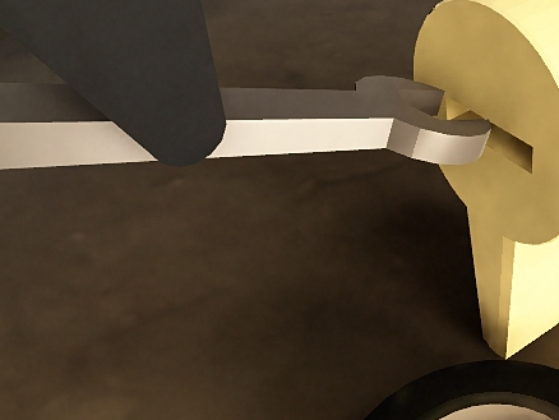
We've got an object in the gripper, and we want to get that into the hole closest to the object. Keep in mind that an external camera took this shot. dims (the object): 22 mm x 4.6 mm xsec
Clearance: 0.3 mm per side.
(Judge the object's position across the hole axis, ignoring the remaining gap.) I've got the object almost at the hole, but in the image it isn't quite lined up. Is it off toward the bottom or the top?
top
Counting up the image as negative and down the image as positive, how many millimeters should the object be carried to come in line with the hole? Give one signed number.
+4 mm
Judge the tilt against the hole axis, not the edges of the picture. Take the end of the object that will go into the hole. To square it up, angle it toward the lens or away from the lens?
Toward the lens
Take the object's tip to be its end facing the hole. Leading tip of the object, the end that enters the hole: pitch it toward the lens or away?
Toward the lens
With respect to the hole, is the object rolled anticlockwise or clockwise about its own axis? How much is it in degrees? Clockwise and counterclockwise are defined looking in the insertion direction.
clockwise, 5°
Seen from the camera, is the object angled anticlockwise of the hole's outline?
No
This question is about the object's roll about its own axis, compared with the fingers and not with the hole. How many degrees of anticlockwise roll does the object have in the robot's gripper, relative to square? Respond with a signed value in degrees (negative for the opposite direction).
1
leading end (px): [462, 117]
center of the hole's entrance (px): [486, 132]
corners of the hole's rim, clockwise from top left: [445, 95], [533, 147], [532, 174], [447, 121]
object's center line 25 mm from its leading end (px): [339, 119]
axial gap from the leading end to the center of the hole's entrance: 3 mm
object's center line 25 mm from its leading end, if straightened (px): [334, 180]
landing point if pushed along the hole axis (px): [476, 110]
